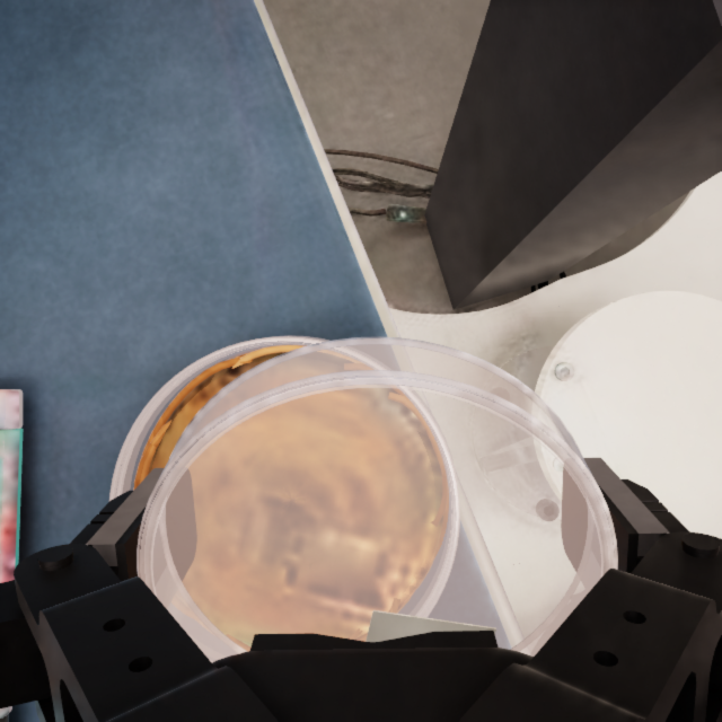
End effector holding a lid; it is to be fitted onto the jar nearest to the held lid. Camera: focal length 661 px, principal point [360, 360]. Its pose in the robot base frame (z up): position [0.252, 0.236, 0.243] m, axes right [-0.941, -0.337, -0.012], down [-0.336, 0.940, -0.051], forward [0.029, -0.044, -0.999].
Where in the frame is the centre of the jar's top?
[283, 512]

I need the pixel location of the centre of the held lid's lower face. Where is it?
[375, 536]

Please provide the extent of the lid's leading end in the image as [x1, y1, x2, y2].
[160, 335, 593, 690]

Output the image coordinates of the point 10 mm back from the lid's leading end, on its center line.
[375, 572]

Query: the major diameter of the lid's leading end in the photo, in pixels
434

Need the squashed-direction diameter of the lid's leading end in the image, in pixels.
354

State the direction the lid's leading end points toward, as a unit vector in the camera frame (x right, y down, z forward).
[0.02, -0.40, 0.92]

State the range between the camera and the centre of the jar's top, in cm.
15.4 cm

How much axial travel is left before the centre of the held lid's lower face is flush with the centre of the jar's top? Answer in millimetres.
Unclear from nearly end-on: roughly 10 to 27 mm. A look from the side would help.

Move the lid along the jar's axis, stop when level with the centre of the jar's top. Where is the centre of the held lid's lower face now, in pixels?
[374, 515]

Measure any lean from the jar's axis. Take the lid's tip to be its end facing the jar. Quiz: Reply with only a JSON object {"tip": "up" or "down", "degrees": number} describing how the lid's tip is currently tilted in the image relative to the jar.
{"tip": "up", "degrees": 27}

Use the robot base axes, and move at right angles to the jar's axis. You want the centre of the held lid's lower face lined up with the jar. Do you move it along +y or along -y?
+y

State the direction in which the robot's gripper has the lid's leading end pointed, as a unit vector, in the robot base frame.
[0.14, -0.42, -0.89]

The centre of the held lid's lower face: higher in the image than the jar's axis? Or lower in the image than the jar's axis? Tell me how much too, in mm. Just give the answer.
0.6 mm lower

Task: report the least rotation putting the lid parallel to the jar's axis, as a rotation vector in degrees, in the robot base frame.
[25, 9, 0]

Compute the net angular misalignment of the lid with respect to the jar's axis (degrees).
27
